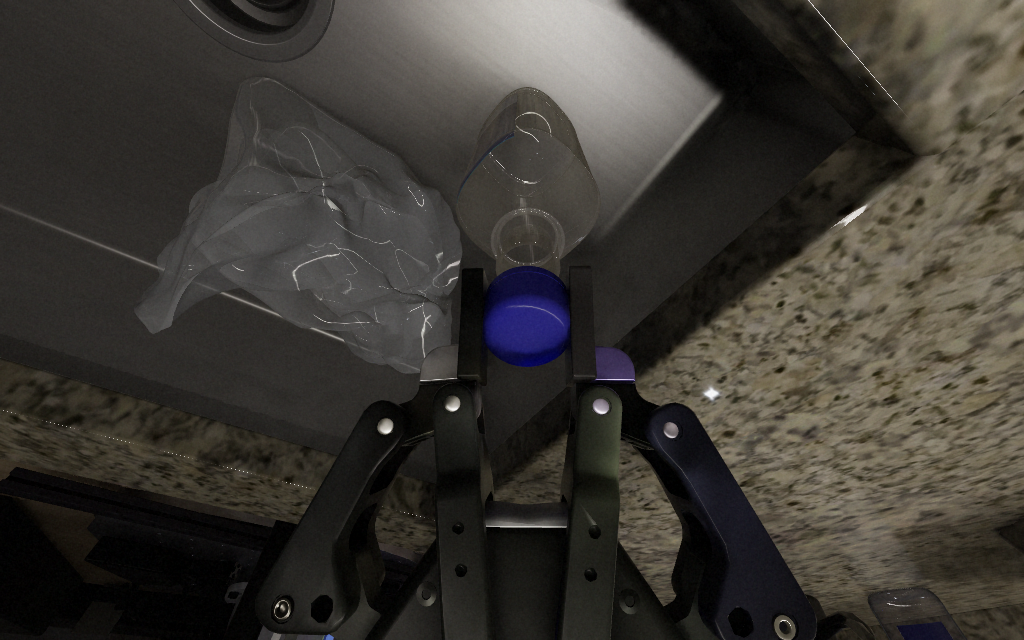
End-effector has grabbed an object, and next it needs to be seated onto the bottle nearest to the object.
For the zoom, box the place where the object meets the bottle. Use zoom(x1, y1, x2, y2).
zoom(440, 170, 630, 360)
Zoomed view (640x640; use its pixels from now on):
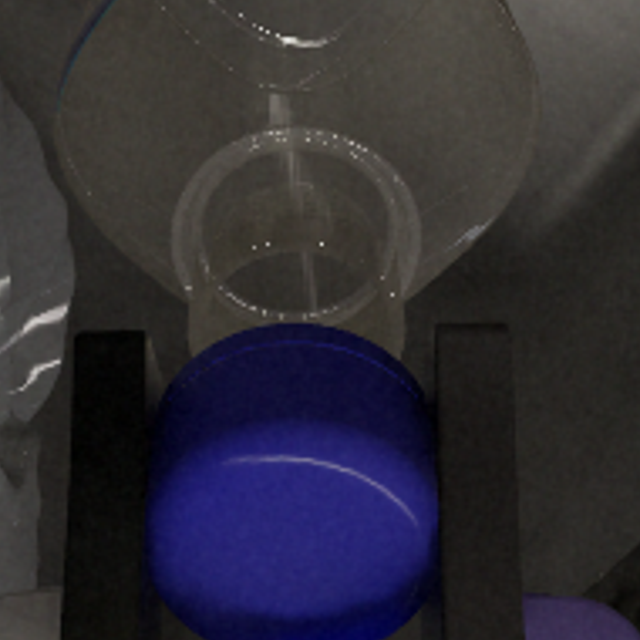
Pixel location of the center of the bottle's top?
[296, 334]
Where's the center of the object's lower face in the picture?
[293, 446]
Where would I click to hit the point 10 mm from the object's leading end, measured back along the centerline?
[293, 503]
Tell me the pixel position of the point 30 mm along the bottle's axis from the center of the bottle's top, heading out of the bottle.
[297, 503]
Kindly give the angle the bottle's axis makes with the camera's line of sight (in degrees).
33°
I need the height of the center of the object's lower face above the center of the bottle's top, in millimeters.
18.3 mm
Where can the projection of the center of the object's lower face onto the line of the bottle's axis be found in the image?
[296, 430]
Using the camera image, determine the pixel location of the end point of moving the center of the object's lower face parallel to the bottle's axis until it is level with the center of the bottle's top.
[292, 350]
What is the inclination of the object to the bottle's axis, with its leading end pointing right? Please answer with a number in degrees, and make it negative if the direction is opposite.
0
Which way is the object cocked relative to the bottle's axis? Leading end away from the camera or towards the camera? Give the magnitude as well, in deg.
away, 4°
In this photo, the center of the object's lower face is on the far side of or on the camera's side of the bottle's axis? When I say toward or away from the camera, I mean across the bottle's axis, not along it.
far side
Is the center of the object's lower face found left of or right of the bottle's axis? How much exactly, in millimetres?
left, 0.4 mm
